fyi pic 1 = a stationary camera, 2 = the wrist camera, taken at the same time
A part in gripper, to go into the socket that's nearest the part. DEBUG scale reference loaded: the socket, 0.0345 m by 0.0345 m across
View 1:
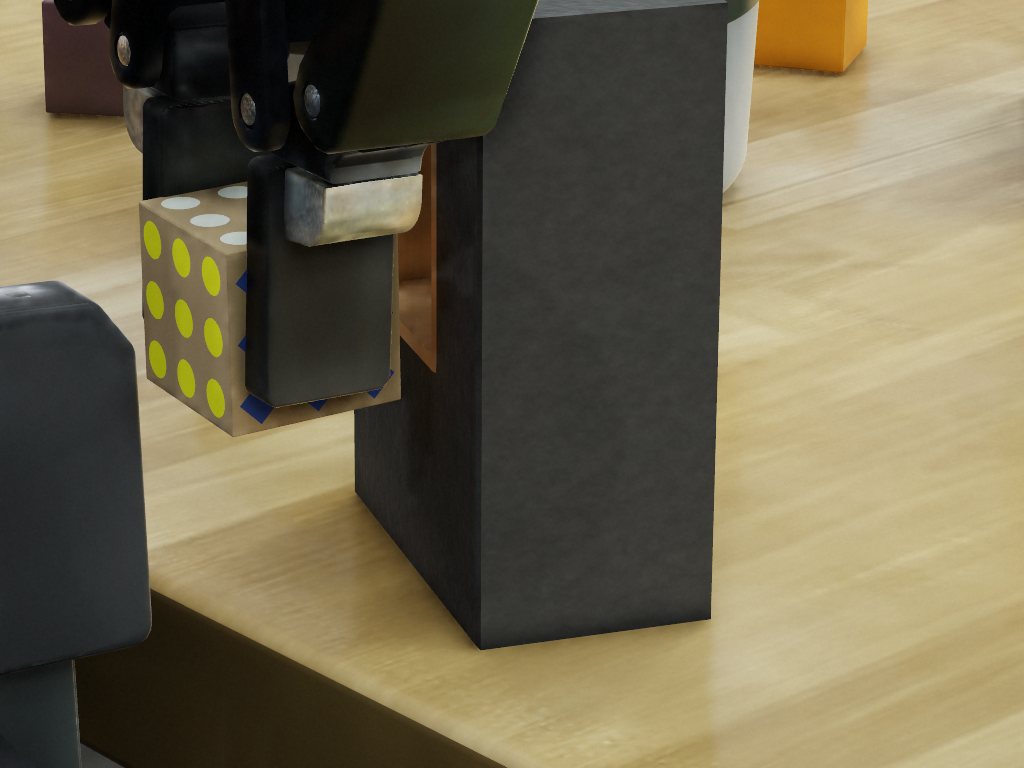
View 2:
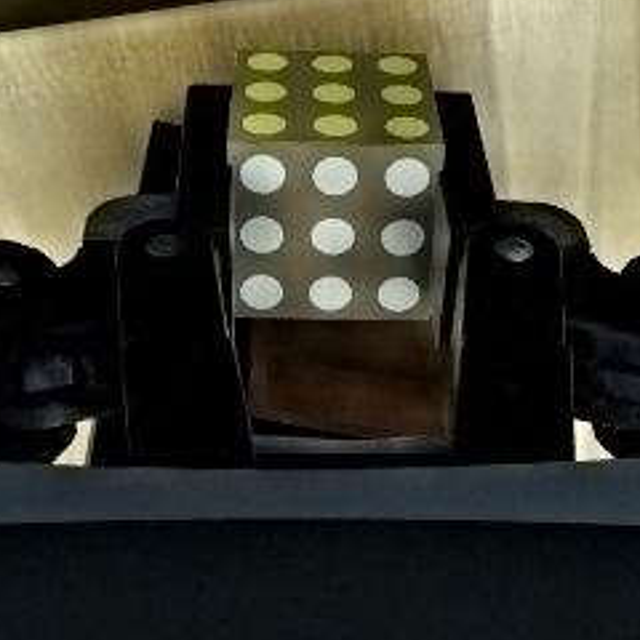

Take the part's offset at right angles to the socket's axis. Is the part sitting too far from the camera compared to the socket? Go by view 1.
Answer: No
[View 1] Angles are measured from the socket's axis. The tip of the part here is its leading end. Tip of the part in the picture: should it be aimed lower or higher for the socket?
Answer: lower
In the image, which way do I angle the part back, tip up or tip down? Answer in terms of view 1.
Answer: Tip down
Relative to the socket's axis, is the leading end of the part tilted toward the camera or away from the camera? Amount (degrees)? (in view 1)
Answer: 12° away
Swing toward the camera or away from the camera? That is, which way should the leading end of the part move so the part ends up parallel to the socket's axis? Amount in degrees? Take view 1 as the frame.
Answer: 12° toward
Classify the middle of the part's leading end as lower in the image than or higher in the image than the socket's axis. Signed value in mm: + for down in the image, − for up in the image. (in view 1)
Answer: 10
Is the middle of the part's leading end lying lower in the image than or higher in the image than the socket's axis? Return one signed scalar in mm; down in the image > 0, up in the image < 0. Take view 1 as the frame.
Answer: 10
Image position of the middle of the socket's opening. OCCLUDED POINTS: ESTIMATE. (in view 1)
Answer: (398, 216)
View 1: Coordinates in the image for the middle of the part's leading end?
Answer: (354, 283)
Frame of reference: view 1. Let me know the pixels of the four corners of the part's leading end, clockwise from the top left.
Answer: (305, 168), (399, 219), (403, 400), (310, 343)
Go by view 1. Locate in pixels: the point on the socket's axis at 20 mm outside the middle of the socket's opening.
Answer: (276, 228)
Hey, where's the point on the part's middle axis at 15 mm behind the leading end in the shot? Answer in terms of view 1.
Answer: (268, 300)
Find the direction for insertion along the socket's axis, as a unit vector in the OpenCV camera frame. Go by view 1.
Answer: [0.95, -0.11, 0.30]
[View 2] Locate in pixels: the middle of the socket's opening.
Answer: (376, 354)
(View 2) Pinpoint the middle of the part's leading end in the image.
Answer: (327, 264)
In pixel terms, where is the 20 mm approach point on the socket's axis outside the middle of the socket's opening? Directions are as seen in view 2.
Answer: (413, 252)
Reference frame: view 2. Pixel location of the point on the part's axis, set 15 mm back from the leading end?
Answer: (330, 181)
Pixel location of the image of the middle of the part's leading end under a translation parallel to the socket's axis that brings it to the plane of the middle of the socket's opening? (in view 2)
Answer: (310, 316)
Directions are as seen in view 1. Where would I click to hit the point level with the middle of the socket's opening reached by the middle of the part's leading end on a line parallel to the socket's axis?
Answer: (418, 276)
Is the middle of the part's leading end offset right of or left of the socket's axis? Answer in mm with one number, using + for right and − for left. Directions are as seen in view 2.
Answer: -12
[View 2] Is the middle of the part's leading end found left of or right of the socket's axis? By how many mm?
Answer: 12 mm left
